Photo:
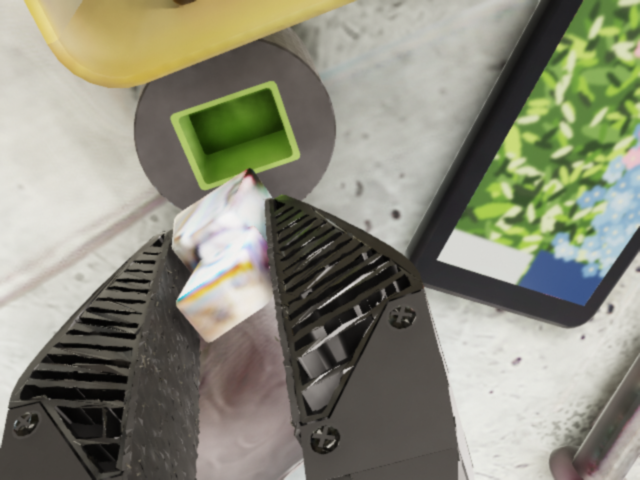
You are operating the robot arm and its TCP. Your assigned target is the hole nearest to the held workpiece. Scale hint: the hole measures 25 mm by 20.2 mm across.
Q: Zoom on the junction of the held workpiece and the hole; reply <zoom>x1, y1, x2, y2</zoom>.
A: <zoom>100, 0, 440, 340</zoom>
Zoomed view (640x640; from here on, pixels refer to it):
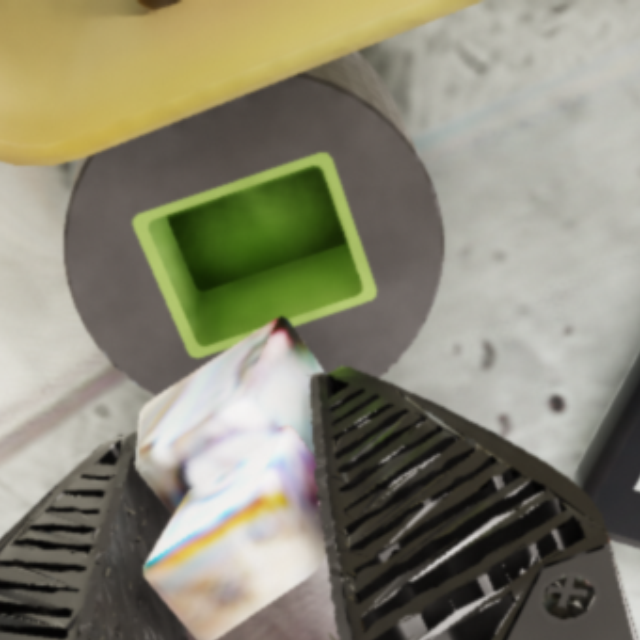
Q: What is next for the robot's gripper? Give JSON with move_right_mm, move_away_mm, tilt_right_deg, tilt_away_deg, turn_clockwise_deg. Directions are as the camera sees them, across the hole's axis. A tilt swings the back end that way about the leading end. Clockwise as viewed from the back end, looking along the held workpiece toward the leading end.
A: {"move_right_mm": 3.1, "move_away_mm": -12.2, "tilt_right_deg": -1, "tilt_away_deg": 7, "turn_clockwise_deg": 14}
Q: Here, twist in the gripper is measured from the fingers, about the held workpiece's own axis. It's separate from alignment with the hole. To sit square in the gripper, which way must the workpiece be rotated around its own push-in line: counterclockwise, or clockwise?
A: It must be rotated clockwise, by 14 degrees.
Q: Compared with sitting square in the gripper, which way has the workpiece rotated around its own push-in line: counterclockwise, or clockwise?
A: It has rotated counterclockwise, by 14 degrees.
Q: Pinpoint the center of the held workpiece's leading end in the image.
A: (250, 412)
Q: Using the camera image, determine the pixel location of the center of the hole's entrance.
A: (258, 258)
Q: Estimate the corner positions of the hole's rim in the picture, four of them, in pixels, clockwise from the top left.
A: (145, 222), (320, 163), (365, 293), (199, 348)
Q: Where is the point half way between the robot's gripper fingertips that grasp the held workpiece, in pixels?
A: (242, 420)
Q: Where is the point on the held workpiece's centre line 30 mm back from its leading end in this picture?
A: (264, 509)
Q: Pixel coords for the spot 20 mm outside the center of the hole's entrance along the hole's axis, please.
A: (265, 318)
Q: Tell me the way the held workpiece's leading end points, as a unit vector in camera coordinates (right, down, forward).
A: [-0.16, -0.38, 0.91]
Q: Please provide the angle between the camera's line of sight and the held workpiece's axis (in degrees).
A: 21°
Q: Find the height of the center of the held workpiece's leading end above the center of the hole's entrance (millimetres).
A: 22 mm
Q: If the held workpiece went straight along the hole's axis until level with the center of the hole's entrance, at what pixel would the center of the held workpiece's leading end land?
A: (244, 339)
